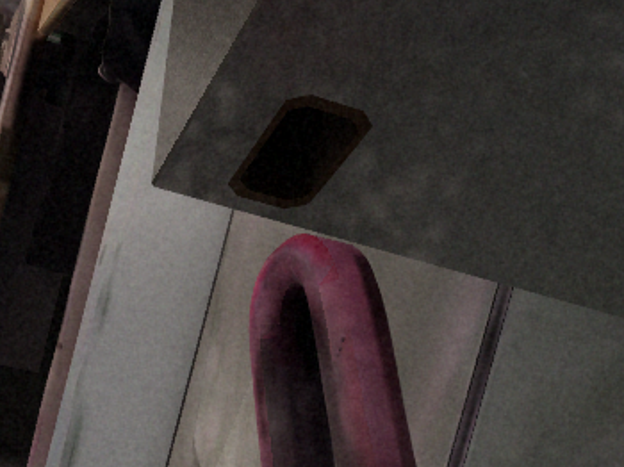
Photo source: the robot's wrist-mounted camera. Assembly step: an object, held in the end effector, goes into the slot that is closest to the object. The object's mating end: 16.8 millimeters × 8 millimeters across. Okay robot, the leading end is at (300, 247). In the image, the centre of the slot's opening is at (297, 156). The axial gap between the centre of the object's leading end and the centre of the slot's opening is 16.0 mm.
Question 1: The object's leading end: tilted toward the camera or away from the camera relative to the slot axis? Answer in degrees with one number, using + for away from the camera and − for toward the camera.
0

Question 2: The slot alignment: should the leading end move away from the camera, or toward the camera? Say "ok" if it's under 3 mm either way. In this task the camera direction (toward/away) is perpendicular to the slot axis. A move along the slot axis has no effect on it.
away

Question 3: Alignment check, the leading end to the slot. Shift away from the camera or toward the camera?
away

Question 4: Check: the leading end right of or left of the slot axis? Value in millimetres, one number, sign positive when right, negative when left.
1.0

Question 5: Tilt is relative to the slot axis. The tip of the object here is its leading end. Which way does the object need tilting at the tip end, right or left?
Right

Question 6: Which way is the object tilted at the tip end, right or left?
Left

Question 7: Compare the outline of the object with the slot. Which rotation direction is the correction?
Counterclockwise

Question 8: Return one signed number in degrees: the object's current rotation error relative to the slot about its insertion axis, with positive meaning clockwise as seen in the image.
10
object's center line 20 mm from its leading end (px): (330, 418)
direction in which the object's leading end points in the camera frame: [-0.11, -0.90, 0.43]
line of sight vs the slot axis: 53°
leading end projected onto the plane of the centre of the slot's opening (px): (307, 125)
